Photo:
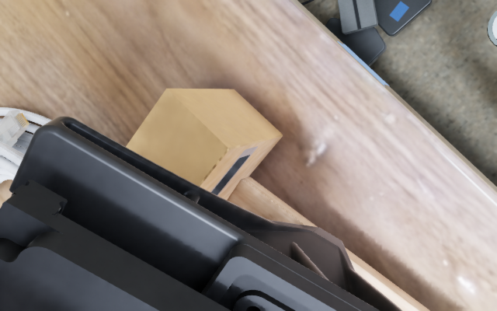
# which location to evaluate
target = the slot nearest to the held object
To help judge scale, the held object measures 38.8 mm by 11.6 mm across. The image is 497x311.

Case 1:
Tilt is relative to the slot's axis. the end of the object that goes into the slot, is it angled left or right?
left
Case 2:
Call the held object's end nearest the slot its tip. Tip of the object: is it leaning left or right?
Left.
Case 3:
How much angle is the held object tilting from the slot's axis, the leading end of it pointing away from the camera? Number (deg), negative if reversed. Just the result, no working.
+1
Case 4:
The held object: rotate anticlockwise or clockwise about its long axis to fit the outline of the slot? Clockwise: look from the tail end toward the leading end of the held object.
Anticlockwise
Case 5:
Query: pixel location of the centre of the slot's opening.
(217, 190)
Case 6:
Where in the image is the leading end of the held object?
(220, 213)
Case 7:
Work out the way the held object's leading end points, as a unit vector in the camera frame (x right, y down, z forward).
[-0.79, -0.58, 0.21]
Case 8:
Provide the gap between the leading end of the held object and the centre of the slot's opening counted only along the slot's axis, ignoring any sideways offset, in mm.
8 mm
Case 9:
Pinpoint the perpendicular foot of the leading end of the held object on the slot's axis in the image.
(230, 202)
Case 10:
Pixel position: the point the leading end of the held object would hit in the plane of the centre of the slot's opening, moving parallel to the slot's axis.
(208, 200)
